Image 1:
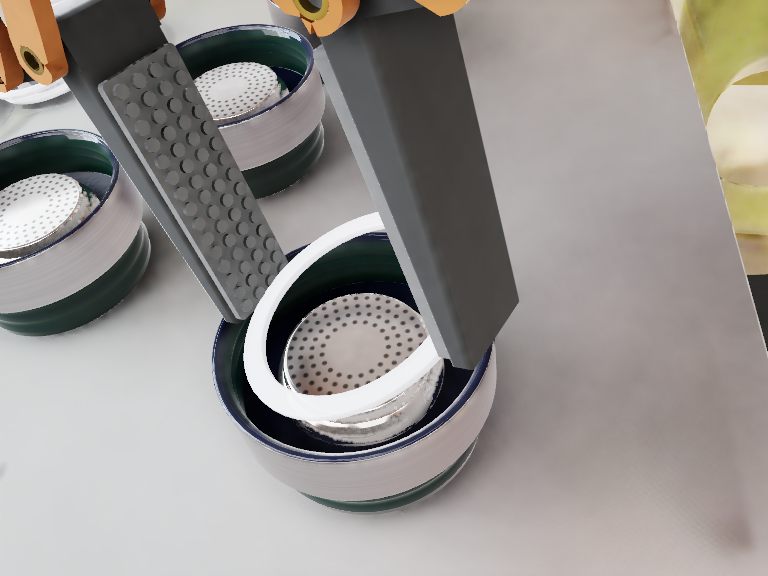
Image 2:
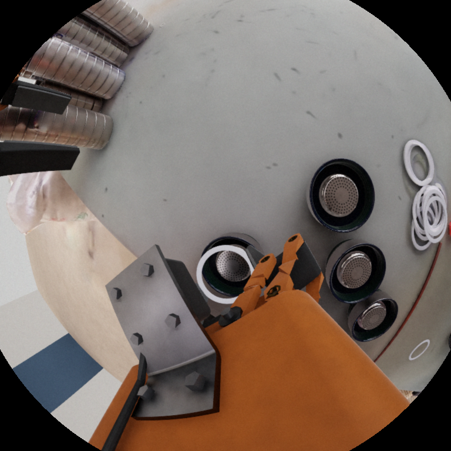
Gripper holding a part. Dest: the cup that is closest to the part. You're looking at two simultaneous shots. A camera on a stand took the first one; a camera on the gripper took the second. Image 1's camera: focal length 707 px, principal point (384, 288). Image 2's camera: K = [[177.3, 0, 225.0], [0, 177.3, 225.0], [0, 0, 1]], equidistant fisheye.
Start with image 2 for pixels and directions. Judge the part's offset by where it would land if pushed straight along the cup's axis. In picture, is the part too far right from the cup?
No
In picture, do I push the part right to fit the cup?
Yes
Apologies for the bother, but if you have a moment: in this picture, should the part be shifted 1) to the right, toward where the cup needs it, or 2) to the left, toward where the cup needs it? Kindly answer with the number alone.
1
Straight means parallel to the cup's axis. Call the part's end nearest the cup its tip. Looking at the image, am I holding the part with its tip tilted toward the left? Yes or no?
Yes
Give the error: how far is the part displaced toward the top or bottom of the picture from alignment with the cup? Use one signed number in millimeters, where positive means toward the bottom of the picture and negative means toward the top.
+2.7 mm
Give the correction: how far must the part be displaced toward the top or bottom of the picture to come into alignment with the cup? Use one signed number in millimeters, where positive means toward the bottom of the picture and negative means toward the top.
-2.7 mm
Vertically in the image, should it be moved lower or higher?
Higher
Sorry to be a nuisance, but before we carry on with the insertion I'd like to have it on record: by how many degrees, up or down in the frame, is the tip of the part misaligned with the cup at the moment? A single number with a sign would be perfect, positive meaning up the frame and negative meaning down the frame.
-15.8°
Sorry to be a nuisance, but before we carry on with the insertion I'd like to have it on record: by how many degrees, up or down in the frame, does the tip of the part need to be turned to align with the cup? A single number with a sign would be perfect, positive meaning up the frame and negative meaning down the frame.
+15.8°
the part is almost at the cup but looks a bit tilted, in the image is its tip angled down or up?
its tip is angled down.
